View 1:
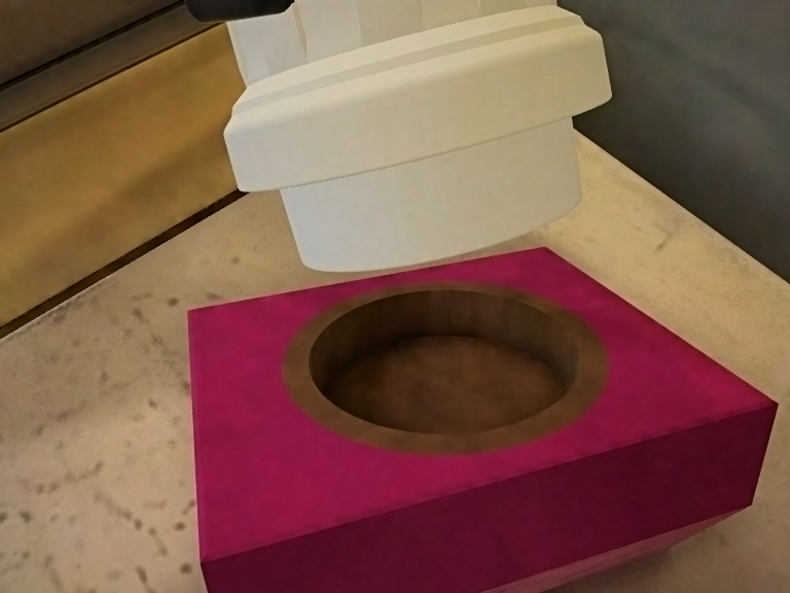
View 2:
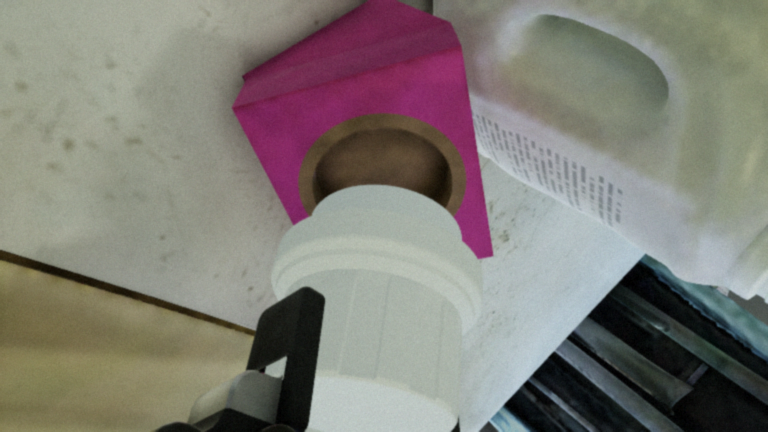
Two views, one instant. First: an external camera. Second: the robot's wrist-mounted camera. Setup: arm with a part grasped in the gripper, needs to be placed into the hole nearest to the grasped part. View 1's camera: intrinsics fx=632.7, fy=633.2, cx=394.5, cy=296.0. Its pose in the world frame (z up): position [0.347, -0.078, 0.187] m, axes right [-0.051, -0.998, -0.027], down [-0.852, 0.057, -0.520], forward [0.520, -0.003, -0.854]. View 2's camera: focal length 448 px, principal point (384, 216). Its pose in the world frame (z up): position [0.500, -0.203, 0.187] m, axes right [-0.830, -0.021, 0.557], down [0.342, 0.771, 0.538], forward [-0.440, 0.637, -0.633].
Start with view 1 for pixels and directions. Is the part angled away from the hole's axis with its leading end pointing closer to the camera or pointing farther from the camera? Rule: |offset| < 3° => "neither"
Closer
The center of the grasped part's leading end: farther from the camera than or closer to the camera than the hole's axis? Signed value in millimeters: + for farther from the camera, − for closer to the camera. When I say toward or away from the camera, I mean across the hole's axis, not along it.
-0.2
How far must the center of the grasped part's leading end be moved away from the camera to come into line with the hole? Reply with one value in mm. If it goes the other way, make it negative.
0.2
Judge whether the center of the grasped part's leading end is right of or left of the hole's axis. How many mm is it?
Left, 0.3 mm
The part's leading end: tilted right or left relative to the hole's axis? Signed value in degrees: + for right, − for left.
11
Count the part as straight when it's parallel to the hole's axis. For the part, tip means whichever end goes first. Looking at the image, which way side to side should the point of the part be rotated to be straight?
Left
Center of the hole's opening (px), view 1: (442, 348)
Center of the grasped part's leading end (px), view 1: (438, 223)
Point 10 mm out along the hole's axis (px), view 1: (441, 309)
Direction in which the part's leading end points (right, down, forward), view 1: [0.24, 0.93, 0.29]
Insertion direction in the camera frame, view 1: [0.05, 0.89, 0.44]
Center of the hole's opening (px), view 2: (382, 189)
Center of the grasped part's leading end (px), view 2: (385, 237)
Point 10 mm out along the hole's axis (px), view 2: (383, 204)
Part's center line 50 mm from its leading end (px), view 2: (364, 364)
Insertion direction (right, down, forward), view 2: [-0.03, -0.64, 0.77]
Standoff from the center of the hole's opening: 30.0 mm
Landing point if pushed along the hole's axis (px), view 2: (383, 190)
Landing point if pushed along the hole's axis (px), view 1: (440, 349)
